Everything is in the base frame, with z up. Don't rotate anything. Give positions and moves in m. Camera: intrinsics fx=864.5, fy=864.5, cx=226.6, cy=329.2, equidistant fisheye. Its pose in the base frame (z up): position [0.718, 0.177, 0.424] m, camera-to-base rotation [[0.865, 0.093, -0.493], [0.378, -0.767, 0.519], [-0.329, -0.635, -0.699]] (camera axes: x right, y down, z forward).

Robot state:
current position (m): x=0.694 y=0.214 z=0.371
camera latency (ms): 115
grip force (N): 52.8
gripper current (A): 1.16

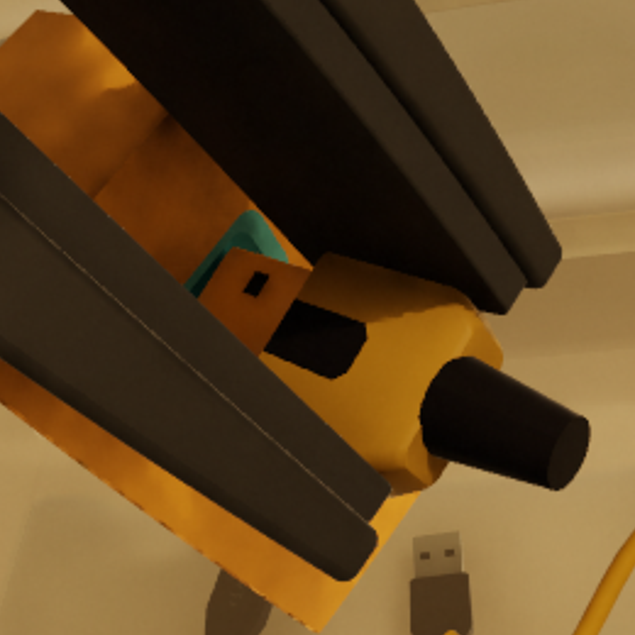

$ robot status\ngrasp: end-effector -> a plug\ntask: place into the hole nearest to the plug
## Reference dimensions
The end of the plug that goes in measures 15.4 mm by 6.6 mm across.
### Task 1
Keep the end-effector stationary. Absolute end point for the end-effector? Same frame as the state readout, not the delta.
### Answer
x=0.694 y=0.214 z=0.371
